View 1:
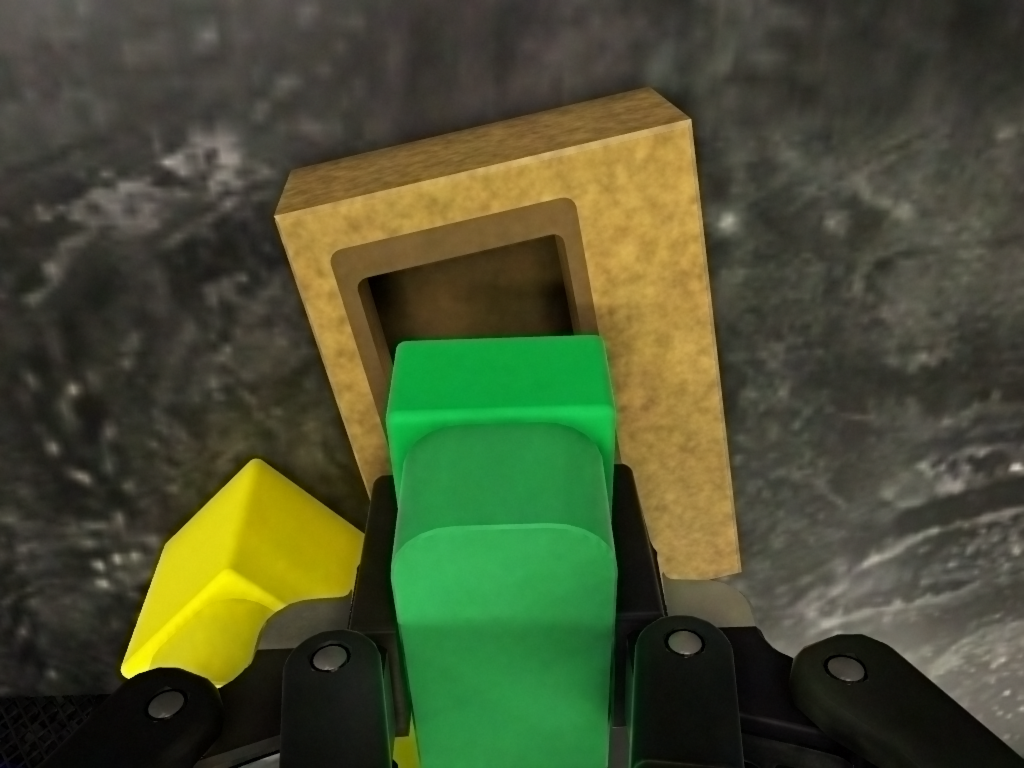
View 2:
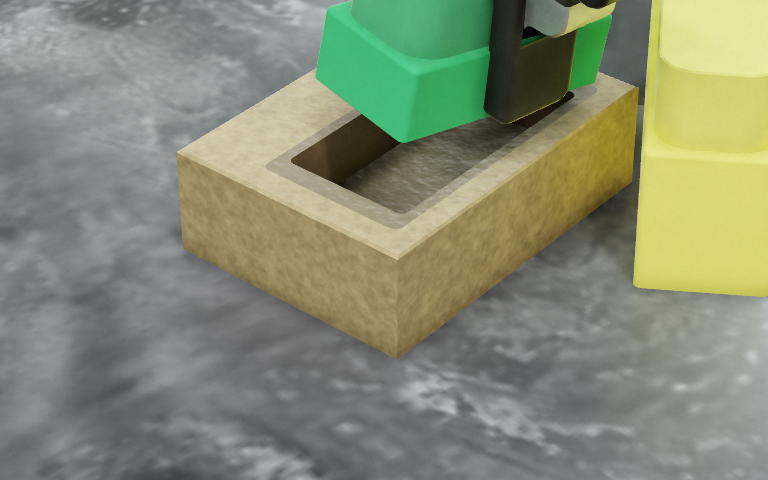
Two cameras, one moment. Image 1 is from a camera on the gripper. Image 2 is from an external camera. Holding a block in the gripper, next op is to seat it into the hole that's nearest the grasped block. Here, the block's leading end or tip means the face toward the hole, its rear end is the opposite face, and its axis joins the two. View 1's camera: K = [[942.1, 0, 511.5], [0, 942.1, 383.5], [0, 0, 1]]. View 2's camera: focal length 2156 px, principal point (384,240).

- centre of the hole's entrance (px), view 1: (500,428)
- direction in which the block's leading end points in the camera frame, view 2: [-0.17, 0.81, 0.56]
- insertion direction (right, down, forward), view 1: [-0.11, -0.46, 0.88]
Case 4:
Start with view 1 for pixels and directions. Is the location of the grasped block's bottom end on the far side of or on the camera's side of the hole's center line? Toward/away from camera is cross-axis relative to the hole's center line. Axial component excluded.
far side
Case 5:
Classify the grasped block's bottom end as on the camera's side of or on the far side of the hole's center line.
far side
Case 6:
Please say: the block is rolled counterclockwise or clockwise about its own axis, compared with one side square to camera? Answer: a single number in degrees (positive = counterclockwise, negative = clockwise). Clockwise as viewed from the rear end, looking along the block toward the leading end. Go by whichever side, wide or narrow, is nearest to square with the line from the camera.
1
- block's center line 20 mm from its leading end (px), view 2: (474,4)
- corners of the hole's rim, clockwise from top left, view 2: (287,161), (465,48), (577,94), (402,215)
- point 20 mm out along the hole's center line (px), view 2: (436,53)
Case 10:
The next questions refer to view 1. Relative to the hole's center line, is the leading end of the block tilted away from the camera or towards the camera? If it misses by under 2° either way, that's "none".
towards
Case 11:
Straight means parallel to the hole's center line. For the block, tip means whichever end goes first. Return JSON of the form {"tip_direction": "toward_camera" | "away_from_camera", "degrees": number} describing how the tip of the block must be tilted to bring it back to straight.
{"tip_direction": "away_from_camera", "degrees": 8}
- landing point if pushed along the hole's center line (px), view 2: (457,117)
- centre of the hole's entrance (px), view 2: (435,126)
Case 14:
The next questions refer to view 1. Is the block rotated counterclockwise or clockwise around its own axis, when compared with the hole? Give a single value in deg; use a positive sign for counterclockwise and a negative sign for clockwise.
-9
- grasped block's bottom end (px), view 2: (458,79)
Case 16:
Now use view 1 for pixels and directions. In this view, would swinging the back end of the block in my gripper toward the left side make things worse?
Yes
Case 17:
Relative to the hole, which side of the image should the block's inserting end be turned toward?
Left
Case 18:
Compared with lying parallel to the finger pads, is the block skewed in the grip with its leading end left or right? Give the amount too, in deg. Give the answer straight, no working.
right, 1°
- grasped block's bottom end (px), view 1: (506,492)
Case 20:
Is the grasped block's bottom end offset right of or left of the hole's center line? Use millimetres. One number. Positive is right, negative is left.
-1.1
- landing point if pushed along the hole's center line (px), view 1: (500,459)
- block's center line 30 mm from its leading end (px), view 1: (508,633)
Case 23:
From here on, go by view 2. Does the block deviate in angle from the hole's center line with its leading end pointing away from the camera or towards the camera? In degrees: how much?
towards, 1°
